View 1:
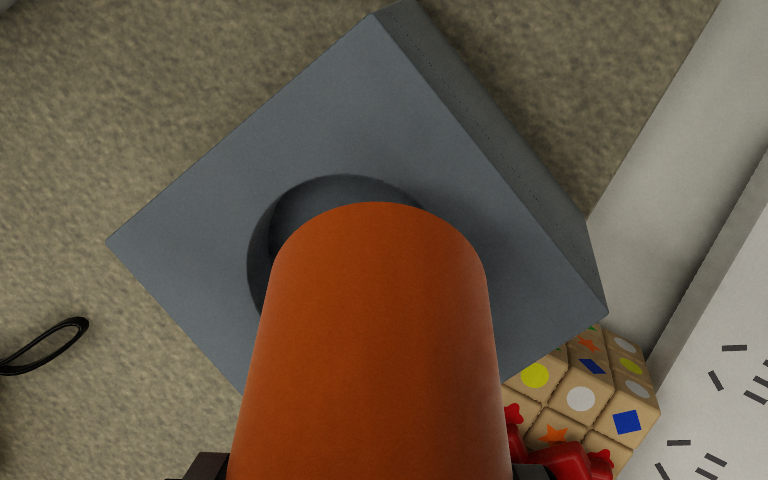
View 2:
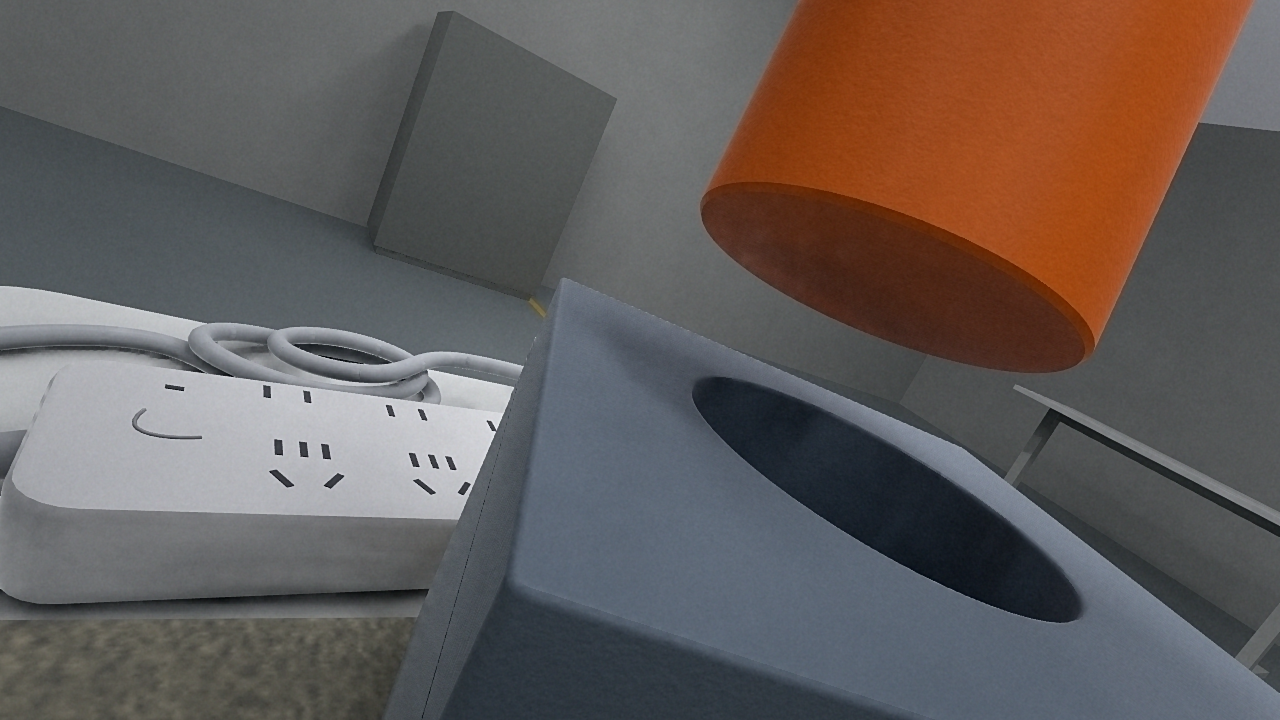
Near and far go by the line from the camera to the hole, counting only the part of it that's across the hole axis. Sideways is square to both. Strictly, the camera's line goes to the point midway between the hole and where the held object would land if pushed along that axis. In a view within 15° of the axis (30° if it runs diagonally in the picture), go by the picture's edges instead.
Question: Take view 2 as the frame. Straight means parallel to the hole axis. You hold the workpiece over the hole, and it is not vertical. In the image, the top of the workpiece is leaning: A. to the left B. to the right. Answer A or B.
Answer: A
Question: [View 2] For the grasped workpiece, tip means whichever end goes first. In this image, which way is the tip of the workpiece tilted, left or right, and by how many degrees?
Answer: Right, 4.3 degrees
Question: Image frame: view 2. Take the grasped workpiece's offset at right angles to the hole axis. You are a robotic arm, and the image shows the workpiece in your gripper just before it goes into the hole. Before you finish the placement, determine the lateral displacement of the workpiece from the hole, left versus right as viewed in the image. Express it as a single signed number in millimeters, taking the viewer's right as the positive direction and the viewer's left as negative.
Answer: -11.2 mm
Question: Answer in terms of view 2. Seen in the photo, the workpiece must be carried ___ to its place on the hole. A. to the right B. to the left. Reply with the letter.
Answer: A
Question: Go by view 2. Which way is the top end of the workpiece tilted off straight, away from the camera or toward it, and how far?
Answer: Away from the camera, 15.7 degrees
